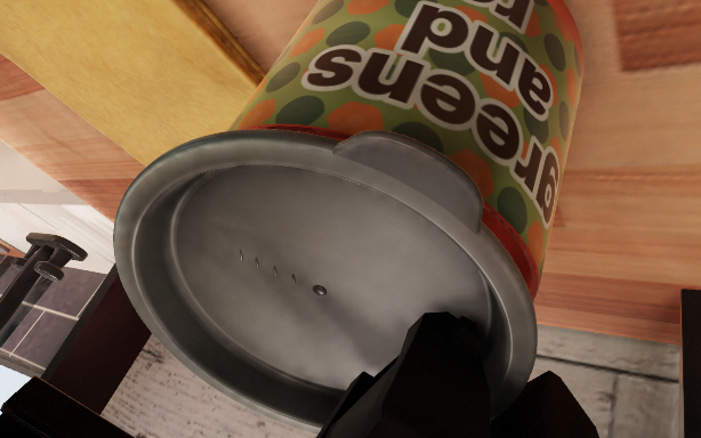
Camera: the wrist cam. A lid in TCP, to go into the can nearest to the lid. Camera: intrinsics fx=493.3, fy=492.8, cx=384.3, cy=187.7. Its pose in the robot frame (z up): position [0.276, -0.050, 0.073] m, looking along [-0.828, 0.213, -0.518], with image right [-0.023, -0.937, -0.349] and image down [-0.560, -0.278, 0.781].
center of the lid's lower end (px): (325, 293)
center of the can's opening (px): (363, 245)
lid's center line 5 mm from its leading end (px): (315, 317)
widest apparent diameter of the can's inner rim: 340 px
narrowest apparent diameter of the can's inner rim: 146 px
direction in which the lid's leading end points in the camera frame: [0.23, -0.57, 0.79]
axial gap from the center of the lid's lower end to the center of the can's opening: 13 mm
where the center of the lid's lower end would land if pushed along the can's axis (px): (355, 228)
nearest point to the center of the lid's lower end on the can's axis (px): (336, 308)

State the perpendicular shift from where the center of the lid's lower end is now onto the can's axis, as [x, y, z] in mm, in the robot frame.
[-5.8, -1.2, 0.0]

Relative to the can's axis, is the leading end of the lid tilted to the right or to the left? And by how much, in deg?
left, 1°

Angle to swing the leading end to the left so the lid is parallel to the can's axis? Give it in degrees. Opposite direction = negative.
-1

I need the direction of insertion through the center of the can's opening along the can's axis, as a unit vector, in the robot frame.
[0.00, 0.00, -1.00]

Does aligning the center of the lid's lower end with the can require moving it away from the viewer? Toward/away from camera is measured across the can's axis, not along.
yes

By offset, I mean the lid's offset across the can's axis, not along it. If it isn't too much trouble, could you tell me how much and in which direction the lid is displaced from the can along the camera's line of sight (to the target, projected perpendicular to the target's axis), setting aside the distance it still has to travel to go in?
5 mm toward the camera

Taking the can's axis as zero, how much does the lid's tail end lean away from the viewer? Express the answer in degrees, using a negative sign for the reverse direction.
-21

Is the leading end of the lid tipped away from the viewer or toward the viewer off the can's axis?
away

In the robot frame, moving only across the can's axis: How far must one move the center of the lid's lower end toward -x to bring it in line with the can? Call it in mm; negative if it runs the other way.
6
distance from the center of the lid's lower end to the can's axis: 6 mm
